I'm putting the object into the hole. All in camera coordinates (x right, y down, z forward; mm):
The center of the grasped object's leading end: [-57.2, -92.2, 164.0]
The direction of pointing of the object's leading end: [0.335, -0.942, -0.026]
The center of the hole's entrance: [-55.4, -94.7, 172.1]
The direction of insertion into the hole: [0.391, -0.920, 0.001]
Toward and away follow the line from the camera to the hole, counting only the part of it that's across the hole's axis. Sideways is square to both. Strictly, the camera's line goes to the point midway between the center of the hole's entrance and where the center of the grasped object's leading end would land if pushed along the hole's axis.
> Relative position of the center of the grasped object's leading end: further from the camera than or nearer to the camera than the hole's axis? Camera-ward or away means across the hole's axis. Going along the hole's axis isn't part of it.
nearer

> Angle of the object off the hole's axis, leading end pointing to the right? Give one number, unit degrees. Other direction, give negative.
-4

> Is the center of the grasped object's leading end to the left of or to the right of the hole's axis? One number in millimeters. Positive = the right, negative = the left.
-4.4
